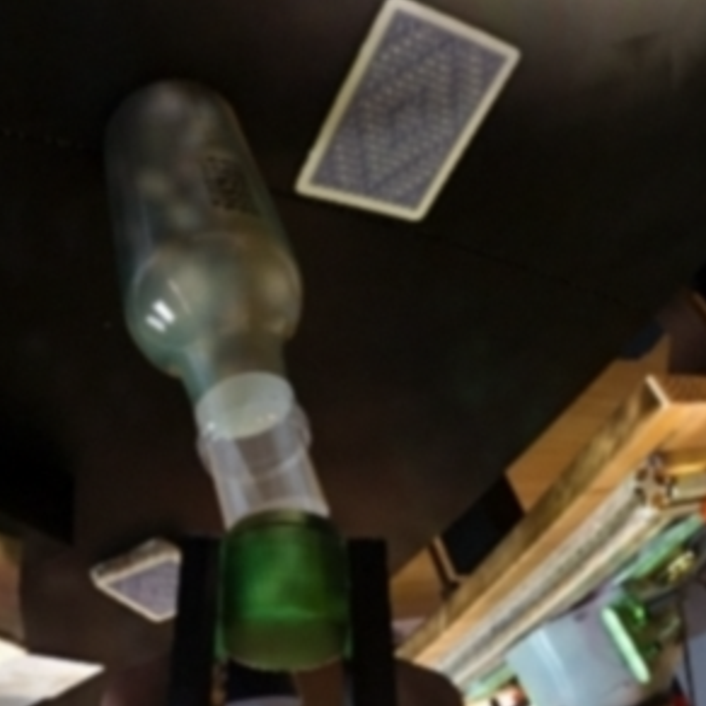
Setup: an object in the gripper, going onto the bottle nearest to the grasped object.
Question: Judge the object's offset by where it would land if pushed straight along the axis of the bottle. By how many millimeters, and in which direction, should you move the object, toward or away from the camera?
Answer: 2.2 mm toward the camera
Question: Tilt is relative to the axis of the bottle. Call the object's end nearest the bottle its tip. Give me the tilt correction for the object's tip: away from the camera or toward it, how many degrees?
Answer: Toward the camera, 10°
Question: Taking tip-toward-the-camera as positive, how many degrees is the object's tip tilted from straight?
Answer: -10 degrees
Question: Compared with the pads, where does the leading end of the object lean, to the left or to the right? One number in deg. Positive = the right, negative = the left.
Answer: 0
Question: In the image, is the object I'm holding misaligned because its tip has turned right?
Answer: Yes
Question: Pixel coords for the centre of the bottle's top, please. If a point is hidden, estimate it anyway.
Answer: (279, 525)
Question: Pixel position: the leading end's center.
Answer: (285, 545)
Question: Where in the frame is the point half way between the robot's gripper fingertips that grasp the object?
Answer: (284, 558)
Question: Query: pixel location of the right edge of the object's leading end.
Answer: (347, 540)
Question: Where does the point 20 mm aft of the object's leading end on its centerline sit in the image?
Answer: (284, 632)
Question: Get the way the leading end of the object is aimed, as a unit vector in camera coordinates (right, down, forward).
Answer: [0.00, -0.71, 0.70]
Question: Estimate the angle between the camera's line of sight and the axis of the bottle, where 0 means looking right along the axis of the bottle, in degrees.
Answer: 62°
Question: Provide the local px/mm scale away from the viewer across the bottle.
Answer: 2.3
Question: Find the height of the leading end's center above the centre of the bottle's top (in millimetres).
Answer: 3.8 mm
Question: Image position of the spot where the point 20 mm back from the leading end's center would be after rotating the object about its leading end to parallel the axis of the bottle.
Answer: (313, 635)
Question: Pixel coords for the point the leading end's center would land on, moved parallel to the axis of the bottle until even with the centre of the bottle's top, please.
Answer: (281, 530)
